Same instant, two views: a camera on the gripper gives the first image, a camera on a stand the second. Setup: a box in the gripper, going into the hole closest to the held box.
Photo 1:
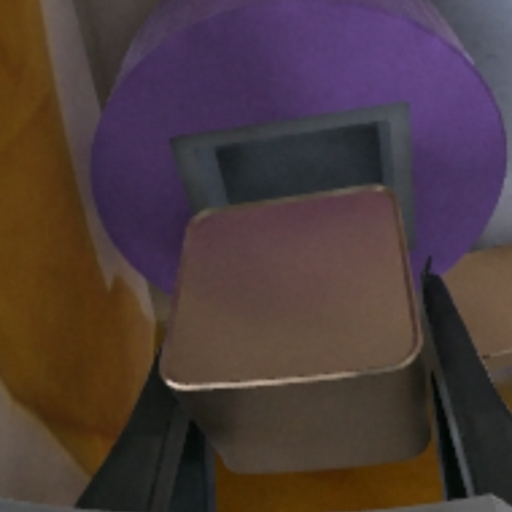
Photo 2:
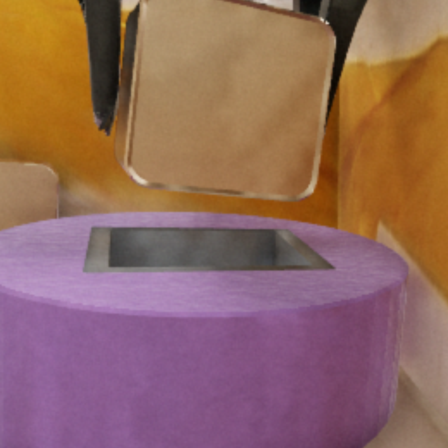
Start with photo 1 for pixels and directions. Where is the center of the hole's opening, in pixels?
[302, 200]
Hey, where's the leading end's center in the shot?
[306, 255]
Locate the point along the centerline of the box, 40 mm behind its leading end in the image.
[307, 404]
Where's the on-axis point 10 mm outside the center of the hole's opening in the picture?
[305, 227]
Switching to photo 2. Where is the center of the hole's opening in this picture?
[206, 246]
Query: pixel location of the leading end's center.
[208, 187]
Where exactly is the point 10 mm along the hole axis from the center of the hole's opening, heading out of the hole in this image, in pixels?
[207, 209]
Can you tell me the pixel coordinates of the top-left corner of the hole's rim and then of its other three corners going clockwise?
[110, 229], [275, 231], [314, 265], [106, 267]
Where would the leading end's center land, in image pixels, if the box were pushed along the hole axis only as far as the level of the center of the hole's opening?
[205, 243]
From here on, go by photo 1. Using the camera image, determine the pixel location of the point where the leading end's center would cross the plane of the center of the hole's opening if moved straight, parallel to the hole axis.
[302, 212]
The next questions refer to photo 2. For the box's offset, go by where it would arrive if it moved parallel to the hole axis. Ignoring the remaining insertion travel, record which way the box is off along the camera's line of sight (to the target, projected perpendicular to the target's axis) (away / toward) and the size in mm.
Away, 4.0 mm
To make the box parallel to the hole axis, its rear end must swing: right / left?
left
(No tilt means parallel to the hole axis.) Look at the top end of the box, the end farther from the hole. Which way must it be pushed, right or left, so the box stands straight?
Left
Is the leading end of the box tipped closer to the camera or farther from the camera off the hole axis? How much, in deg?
closer, 1.3°
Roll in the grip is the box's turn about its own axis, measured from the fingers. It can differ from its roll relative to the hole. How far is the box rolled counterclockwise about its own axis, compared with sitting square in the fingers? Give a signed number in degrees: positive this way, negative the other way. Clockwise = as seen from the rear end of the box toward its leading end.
+4.5
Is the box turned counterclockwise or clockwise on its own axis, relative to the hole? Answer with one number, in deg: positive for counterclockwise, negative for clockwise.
+3.5
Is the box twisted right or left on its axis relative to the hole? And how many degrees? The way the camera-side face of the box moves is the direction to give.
right, 3.5°
